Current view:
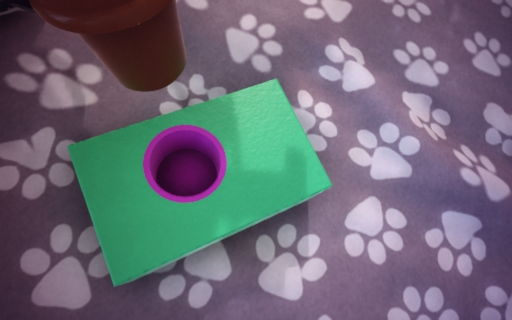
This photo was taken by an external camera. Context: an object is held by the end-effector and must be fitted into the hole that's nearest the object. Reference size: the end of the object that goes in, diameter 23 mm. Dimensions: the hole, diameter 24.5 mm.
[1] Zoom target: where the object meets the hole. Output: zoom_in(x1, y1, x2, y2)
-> zoom_in(20, 0, 330, 310)
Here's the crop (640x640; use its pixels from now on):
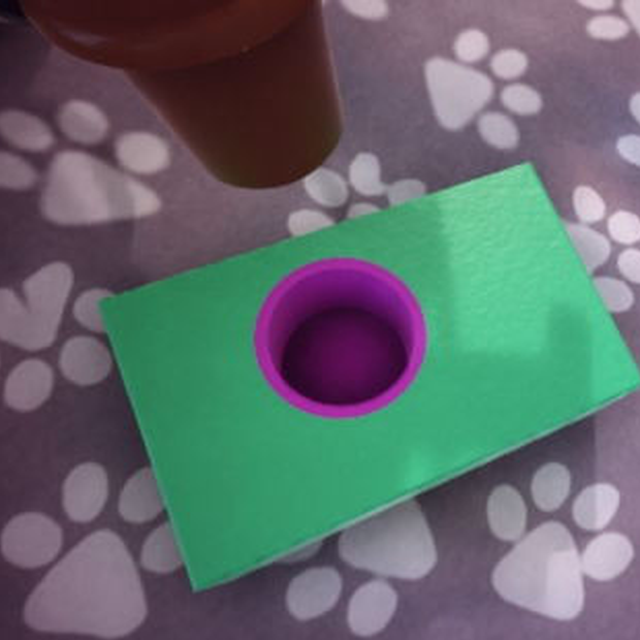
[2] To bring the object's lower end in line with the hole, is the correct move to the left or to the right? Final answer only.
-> right
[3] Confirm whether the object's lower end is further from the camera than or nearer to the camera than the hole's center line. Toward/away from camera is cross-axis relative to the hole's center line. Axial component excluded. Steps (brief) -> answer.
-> Bottom at [271, 133], hole at [342, 334]
Gap along the axis ≈ 30.1 mm
Pushed straight in, it lands at [294, 234]
Its miss has a component of 106.7 px further from the camera
Scale that way ≈ 5.36 px/mm
Offset = 106.7 / 5.36 = 19.9 mm
Final answer: further
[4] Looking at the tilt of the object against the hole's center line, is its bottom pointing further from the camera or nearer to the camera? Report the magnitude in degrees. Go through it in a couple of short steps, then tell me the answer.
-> If it were straight, the object would be seen about 35° from end-on
It's seen about 44° from end-on
Its rear end leans 44 - 35 = 9° further from the camera, so its bottom points nearer to the camera
Final answer: nearer, 9 deg
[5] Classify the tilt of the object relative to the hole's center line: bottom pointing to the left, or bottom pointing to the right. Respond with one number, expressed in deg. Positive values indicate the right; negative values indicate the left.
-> 10
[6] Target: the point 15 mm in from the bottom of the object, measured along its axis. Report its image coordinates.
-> [228, 43]
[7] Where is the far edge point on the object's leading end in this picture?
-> [264, 78]
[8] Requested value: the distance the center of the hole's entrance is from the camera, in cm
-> 11.3 cm
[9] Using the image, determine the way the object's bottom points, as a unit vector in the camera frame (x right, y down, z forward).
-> [0.02, 0.40, 0.92]
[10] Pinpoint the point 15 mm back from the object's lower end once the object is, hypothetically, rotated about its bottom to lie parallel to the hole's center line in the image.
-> [253, 54]
